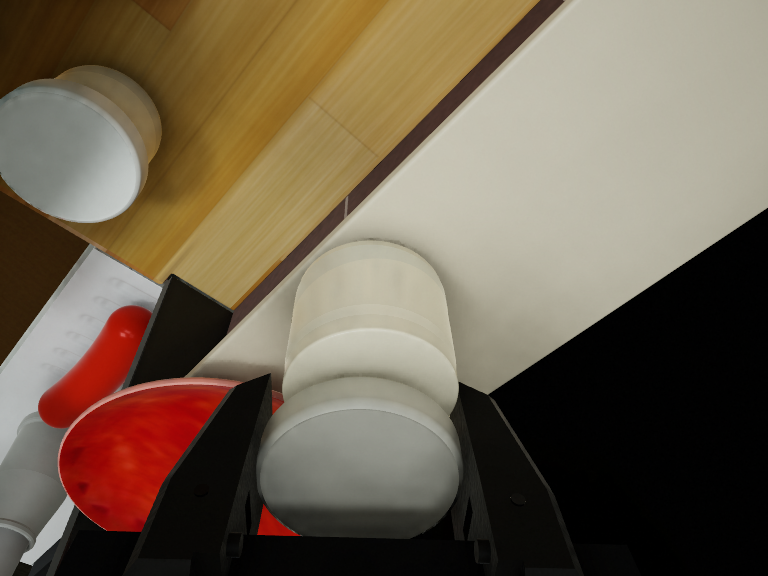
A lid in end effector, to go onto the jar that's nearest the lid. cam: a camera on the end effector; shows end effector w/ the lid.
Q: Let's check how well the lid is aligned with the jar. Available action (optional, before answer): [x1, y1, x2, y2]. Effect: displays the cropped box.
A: [240, 256, 560, 576]
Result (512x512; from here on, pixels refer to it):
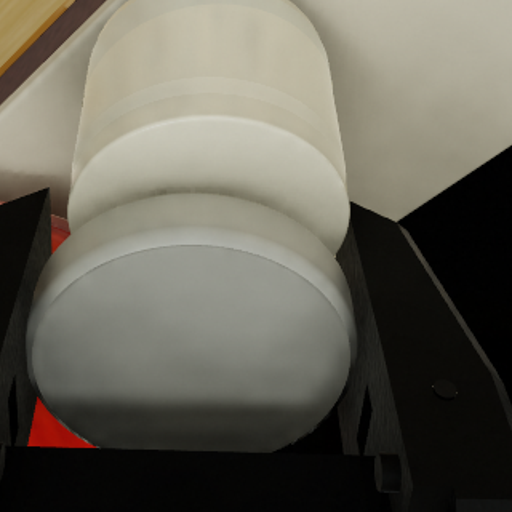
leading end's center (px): (193, 316)
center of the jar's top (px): (209, 223)
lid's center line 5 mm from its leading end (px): (192, 343)
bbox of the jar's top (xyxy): [69, 119, 350, 310]
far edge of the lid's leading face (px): (192, 422)
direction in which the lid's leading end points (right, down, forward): [-0.02, -0.49, 0.87]
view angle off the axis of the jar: 48 degrees
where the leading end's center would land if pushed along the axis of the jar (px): (193, 282)
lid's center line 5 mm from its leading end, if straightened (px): (192, 347)
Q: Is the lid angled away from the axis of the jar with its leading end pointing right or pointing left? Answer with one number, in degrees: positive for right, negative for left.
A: 0
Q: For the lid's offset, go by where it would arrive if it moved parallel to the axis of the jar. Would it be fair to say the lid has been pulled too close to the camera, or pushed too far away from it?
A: pushed
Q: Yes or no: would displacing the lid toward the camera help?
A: Yes
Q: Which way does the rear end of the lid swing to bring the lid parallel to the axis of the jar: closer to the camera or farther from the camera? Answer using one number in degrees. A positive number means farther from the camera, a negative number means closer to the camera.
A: +8
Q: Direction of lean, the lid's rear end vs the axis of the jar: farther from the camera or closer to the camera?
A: closer
